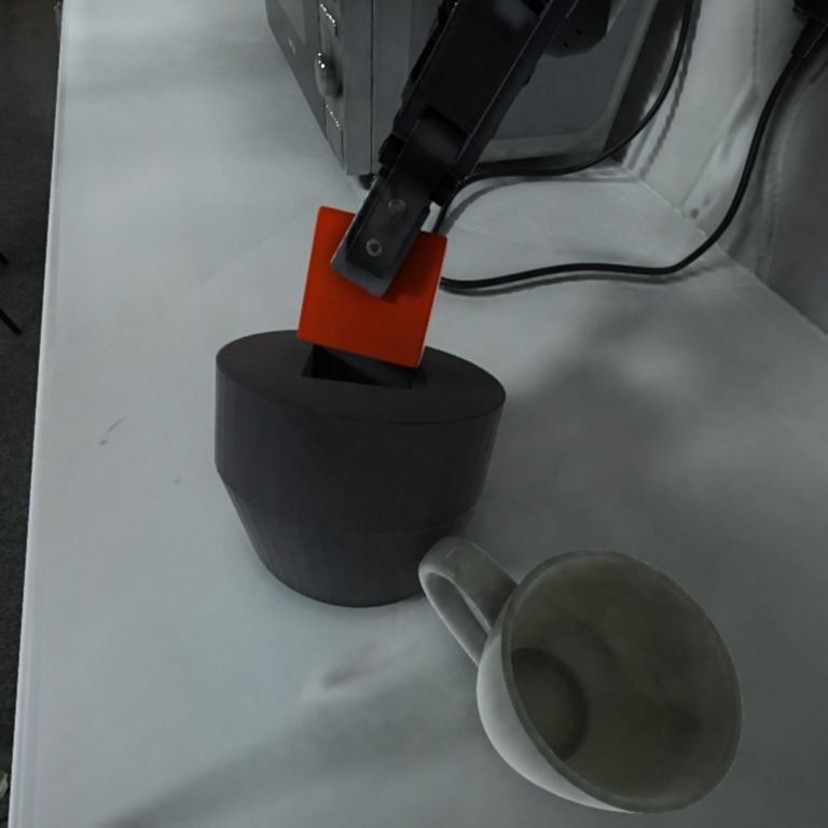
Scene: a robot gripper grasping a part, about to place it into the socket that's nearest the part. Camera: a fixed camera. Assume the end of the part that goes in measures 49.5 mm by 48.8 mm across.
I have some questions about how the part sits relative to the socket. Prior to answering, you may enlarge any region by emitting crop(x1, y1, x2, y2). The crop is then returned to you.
crop(260, 250, 480, 470)
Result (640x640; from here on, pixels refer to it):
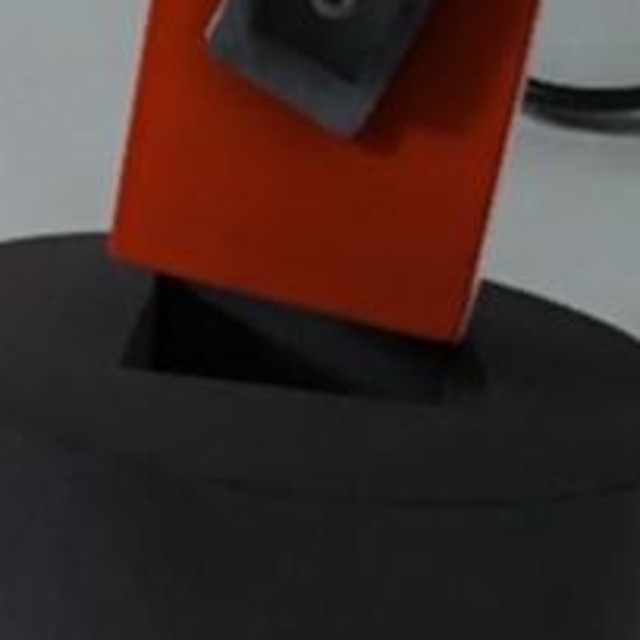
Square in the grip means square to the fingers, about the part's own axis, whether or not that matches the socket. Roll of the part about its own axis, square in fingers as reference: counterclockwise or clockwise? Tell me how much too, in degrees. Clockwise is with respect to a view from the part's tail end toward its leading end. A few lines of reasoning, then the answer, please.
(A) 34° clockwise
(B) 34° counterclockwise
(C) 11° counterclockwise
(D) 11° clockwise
Across its leading end, its midline runs from [152, 244] to [467, 322]
Square in the fingers, that would run from [147, 248] to [466, 318]
So it's rolled about 11° clockwise
So: D
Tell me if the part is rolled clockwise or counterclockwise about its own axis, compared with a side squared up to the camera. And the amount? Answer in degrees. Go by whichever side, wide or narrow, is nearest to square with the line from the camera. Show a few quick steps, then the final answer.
Across its leading end, its midline runs from [152, 244] to [467, 322]
Square to the camera, that would run from [148, 246] to [467, 319]
So it's rolled about 7° clockwise
So: 7° clockwise
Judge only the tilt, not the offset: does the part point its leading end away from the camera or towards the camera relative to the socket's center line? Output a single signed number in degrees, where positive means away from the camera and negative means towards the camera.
-7
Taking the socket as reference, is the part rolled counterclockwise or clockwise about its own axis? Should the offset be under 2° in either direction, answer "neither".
Clockwise
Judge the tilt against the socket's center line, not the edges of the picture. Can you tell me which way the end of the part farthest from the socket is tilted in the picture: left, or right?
Right
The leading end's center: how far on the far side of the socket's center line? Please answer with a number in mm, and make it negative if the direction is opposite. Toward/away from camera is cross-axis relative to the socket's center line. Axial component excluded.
1.9
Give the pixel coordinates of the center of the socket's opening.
[311, 335]
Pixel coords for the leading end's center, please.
[309, 283]
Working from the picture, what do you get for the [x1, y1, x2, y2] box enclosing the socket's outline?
[118, 270, 498, 414]
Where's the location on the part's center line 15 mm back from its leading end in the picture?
[331, 184]
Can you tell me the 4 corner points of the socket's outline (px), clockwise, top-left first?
[157, 270], [462, 310], [498, 414], [118, 367]
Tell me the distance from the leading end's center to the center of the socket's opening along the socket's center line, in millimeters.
7.4
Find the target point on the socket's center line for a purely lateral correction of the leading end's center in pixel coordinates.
[318, 288]
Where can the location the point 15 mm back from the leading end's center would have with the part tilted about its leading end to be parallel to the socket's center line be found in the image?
[322, 184]
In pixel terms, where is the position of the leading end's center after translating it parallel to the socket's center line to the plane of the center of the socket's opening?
[303, 330]
